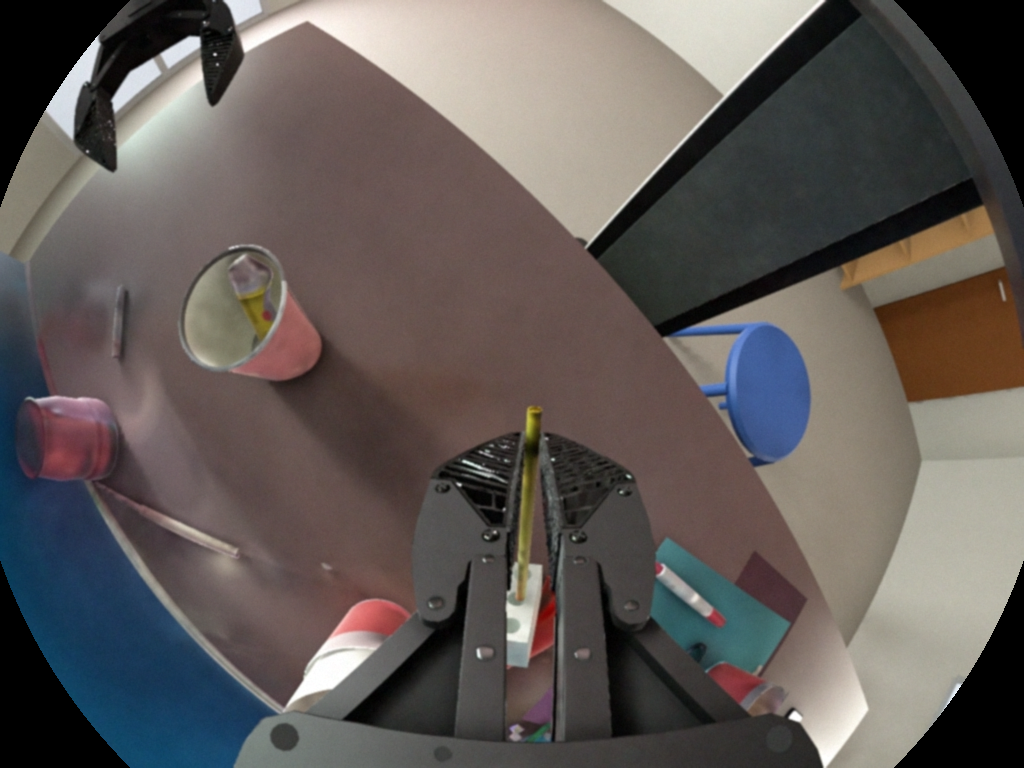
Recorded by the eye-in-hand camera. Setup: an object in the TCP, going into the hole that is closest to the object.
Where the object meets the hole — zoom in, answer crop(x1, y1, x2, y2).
crop(470, 540, 570, 640)
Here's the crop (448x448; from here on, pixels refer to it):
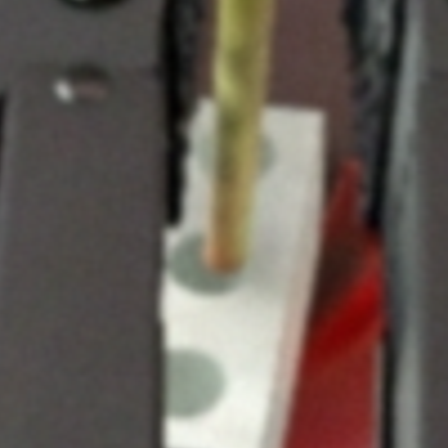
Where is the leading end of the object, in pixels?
(227, 257)
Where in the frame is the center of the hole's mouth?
(210, 262)
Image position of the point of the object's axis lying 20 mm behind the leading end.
(235, 168)
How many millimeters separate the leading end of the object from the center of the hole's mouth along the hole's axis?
1.7 mm
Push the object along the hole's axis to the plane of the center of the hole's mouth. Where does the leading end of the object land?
(227, 264)
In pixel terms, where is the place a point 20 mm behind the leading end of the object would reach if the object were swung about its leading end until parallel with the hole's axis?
(226, 163)
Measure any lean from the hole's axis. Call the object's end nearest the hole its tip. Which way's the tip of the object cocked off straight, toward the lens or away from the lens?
Away
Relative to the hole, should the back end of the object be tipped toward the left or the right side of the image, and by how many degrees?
Toward the left side, 3.1 degrees
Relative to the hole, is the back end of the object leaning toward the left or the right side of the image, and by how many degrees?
Toward the right side, 3.1 degrees
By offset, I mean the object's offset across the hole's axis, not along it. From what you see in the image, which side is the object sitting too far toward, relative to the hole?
The right
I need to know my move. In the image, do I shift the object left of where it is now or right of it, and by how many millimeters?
Left of it, 2.3 mm
